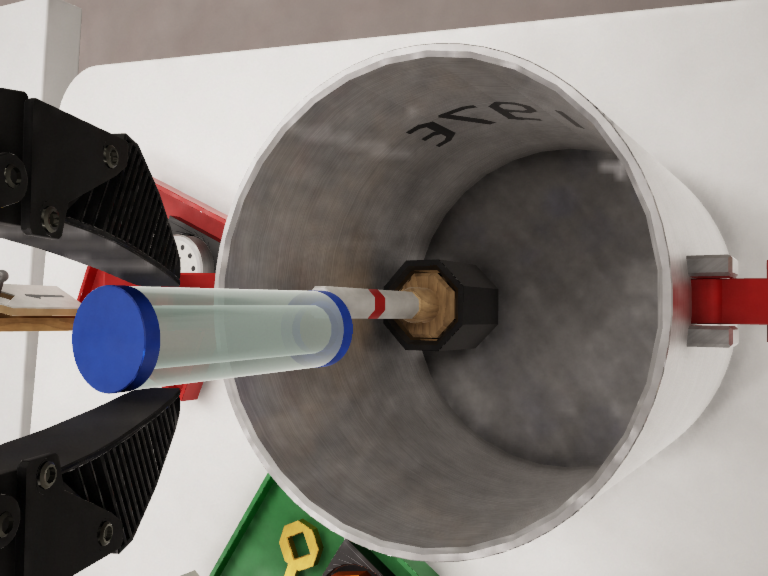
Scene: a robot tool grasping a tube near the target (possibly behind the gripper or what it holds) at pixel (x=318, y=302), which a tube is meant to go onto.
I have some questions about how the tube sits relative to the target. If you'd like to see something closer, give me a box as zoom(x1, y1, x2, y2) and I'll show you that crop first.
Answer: zoom(210, 260, 370, 420)
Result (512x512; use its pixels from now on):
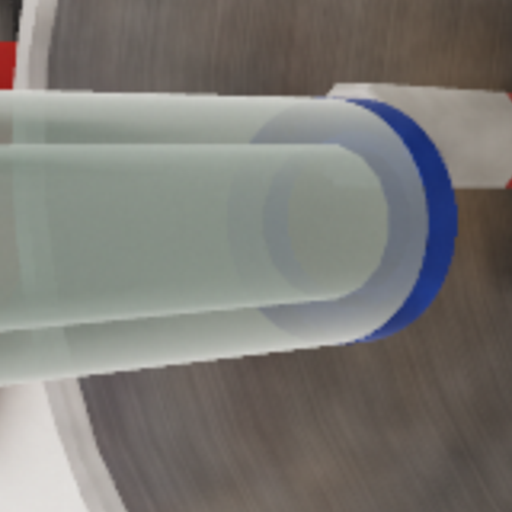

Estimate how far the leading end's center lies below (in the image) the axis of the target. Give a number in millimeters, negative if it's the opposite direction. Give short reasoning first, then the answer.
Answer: Leading end at [355, 219], target at [348, 135]
Gap along the axis ≈ 1.2 mm
Pushed straight on, it lands at [361, 219]
Its miss has a component of 84.3 px down in the image
Scale that way ≈ 8.66 px/mm
Offset = 84.3 / 8.66 = 9.7 mm
Answer: +9.7

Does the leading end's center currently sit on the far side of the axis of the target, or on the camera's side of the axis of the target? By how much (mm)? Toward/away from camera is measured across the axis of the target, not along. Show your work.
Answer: Leading end at [355, 219], target at [348, 135]
Gap along the axis ≈ 1.2 mm
Pushed straight on, it lands at [361, 219]
Its miss has a component of 14.7 px towards the camera
Scale that way ≈ 7.04 px/mm
Offset = 14.7 / 7.04 = 2.1 mm
Answer: Camera's side, 2.1 mm
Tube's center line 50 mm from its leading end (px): [59, 234]
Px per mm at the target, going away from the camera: 7.0
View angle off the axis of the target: 36°
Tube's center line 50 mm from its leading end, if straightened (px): [53, 224]
